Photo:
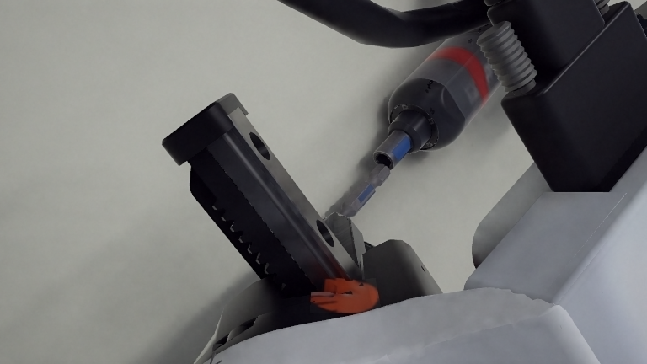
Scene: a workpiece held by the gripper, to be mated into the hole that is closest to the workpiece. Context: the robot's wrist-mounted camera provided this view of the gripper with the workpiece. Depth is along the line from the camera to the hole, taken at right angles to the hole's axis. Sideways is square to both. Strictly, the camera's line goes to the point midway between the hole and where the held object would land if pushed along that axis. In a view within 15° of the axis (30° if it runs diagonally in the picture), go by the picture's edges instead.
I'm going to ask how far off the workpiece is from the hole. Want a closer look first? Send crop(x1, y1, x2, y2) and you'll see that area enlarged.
crop(320, 130, 420, 230)
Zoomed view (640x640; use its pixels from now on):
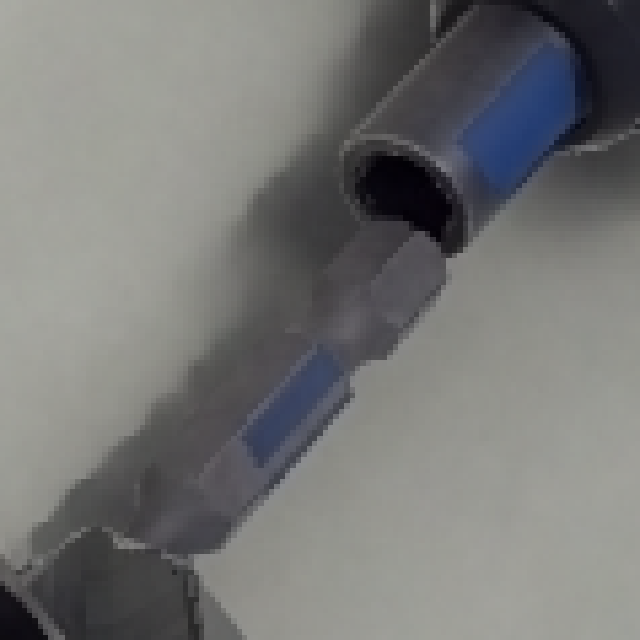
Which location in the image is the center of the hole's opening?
[403, 199]
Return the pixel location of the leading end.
[410, 252]
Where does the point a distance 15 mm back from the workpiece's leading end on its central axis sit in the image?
[280, 398]
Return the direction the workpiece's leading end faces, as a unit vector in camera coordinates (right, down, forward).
[0.60, -0.61, 0.52]
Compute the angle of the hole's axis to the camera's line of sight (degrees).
52.5
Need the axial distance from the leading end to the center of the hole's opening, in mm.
1.5
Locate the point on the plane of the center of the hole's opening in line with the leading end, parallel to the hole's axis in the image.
[423, 238]
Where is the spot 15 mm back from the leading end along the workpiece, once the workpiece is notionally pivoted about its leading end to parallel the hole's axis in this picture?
[280, 398]
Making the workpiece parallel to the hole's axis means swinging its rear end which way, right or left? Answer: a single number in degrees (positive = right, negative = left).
-0.1
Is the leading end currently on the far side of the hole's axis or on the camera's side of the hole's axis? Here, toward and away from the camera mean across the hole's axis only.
far side
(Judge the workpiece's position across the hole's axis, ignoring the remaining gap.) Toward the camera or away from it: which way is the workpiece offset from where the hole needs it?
Away
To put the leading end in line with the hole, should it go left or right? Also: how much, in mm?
2.6 mm left
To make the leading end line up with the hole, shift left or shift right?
left
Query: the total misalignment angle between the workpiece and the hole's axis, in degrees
0.1
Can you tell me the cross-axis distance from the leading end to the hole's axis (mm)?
3.1
